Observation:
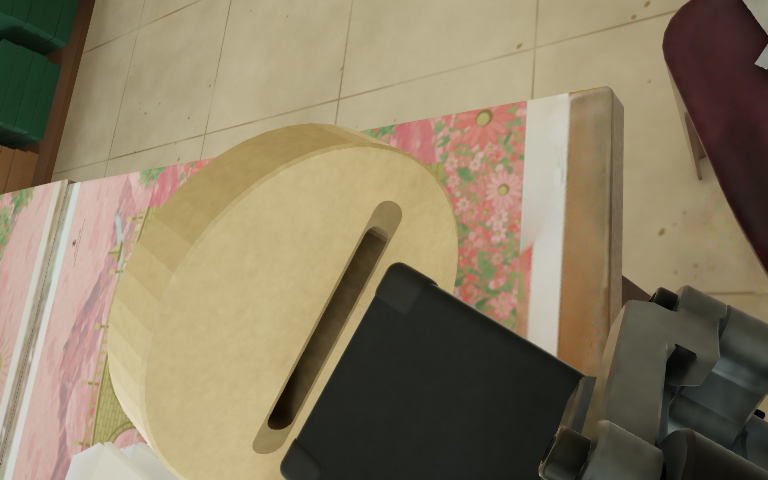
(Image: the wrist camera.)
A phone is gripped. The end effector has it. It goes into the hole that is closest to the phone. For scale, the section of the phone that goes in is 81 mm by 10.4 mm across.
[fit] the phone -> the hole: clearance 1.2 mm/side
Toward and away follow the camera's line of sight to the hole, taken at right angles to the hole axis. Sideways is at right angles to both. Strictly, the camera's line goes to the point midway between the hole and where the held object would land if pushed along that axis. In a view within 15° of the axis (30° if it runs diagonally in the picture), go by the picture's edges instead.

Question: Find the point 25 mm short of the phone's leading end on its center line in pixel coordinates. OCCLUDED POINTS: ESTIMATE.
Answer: (389, 406)
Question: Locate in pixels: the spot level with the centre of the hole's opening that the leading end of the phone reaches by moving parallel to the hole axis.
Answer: (303, 337)
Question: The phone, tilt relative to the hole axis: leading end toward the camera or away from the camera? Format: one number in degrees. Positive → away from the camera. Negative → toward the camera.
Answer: 0
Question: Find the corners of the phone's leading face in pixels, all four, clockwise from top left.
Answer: (388, 258), (401, 265), (290, 468), (274, 467)
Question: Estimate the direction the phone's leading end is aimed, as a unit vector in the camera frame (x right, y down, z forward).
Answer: [-0.67, -0.38, 0.64]
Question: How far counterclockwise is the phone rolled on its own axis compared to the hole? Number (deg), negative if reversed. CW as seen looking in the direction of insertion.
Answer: -1
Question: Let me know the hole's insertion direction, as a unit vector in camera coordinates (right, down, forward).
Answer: [-0.67, -0.38, 0.64]
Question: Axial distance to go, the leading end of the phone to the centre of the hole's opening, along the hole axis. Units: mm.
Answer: 20 mm
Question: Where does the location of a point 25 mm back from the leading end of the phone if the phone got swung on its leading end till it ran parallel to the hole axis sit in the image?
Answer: (389, 406)
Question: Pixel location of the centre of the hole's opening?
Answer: (328, 329)
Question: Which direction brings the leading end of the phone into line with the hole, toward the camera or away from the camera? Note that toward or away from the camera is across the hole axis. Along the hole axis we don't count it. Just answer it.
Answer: away
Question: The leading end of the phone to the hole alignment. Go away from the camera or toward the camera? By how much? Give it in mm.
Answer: away, 8 mm
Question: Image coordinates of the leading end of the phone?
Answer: (338, 365)
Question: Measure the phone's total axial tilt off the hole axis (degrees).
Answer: 0°
